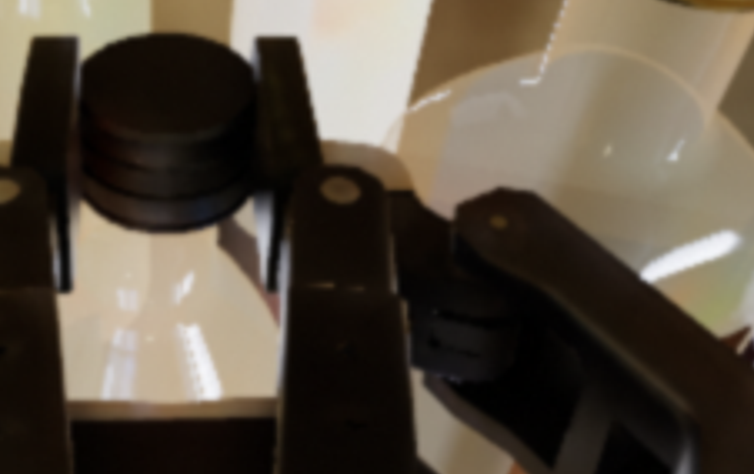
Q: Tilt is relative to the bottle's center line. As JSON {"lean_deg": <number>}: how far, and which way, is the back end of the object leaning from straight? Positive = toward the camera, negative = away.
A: {"lean_deg": -7}

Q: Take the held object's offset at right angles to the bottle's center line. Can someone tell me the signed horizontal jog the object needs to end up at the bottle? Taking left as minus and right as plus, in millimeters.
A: -3 mm

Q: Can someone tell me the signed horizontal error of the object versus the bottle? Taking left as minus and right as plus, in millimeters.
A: +3 mm

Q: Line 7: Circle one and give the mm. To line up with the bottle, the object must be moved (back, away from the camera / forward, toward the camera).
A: Forward, toward the camera, 2 mm

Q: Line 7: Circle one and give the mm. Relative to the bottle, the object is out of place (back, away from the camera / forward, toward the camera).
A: Back, away from the camera, 2 mm
